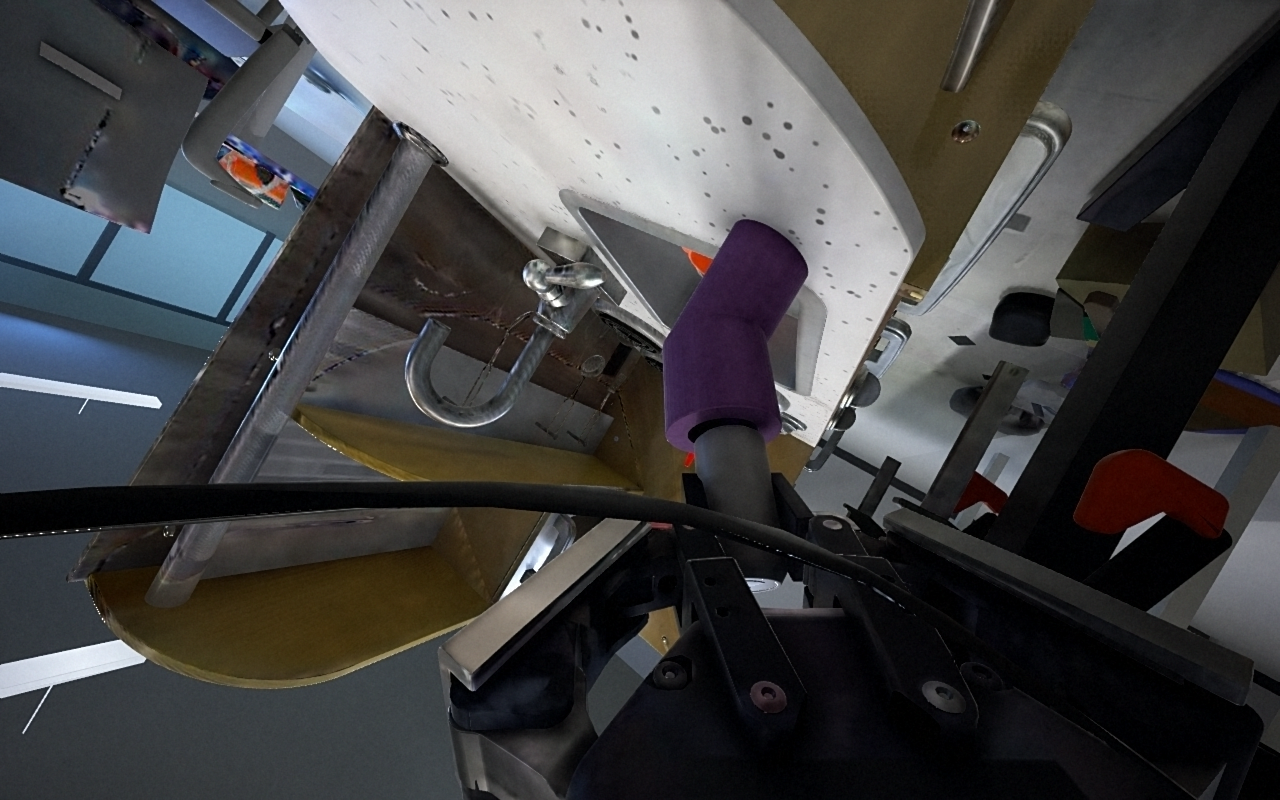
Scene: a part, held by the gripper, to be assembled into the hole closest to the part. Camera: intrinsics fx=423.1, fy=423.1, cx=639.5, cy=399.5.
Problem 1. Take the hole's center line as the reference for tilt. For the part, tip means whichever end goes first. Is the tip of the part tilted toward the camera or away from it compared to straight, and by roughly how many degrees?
Away from the camera, 6°

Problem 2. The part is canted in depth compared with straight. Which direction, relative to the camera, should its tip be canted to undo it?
Toward the camera

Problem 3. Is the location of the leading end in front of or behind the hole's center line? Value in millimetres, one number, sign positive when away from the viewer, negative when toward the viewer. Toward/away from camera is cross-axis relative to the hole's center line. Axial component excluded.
-1.8

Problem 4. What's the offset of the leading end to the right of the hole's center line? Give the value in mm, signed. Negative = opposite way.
1.9

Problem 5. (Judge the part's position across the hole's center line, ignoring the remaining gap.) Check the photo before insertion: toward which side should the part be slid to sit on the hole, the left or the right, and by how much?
The left, 1.9 mm

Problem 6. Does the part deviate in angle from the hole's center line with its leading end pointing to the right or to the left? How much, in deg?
0 degrees

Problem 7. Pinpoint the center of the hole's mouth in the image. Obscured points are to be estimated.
(722, 433)

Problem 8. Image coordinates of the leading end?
(728, 440)

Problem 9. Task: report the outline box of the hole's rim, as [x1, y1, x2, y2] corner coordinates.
[687, 418, 758, 447]

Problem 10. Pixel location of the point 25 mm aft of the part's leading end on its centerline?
(735, 500)

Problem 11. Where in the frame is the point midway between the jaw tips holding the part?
(731, 491)

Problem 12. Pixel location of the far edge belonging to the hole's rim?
(724, 447)

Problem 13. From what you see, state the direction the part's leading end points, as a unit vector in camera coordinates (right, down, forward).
[0.01, -0.81, 0.58]

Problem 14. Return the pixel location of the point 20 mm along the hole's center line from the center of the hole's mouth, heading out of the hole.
(727, 481)

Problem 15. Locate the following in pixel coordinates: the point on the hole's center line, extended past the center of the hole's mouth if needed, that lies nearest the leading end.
(723, 442)

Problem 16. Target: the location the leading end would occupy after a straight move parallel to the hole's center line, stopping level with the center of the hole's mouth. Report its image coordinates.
(727, 431)
